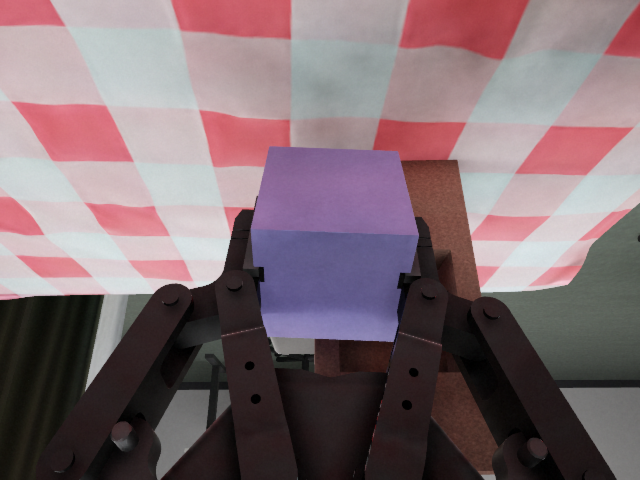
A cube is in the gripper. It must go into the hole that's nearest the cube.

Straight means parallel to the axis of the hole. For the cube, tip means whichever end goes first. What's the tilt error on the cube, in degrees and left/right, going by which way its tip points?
5.5° right
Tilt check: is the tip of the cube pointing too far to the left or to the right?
right
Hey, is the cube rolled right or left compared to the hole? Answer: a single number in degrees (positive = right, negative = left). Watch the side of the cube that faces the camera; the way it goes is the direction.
-1.9
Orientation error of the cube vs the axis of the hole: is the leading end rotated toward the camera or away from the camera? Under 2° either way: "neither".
Toward
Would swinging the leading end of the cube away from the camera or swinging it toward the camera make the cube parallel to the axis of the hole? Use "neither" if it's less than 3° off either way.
Away
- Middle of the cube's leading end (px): (327, 289)
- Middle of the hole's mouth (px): (398, 307)
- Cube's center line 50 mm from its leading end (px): (334, 186)
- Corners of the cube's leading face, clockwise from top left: (272, 245), (382, 250), (395, 343), (258, 338)
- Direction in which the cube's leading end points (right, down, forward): [-0.04, 0.78, 0.63]
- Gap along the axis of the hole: 0.0146 m
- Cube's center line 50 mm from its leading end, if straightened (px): (331, 233)
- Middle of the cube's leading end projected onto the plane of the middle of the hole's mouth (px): (326, 301)
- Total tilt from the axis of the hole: 24.0°
